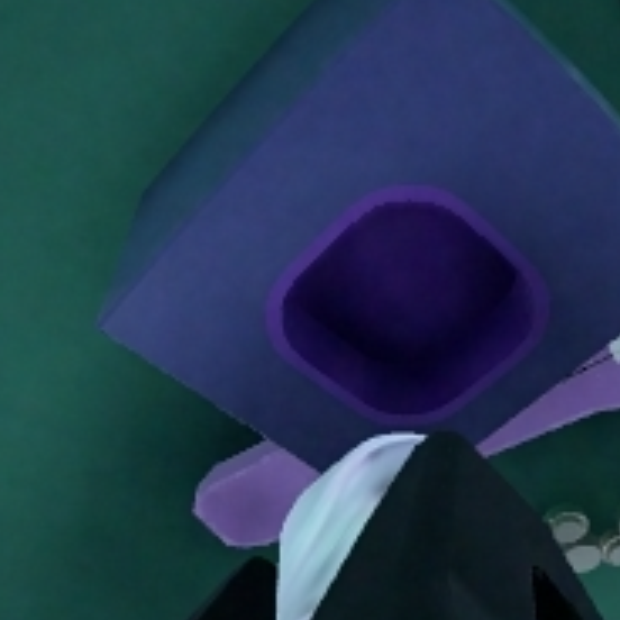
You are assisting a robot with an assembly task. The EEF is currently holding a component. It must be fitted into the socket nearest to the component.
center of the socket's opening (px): (409, 315)
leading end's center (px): (397, 505)
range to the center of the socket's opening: 9.7 cm
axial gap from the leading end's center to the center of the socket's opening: 17 mm
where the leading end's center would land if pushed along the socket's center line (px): (386, 394)
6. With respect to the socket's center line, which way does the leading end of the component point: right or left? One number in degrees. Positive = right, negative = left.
0
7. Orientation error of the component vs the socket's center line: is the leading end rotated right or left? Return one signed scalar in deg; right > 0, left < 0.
0
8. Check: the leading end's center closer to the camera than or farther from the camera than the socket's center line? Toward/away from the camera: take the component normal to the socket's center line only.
farther
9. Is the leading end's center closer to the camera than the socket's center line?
no
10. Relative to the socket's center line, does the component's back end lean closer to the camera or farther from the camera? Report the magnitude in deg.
0°
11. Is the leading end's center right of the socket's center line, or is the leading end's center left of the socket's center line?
left
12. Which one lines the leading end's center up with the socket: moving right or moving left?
right
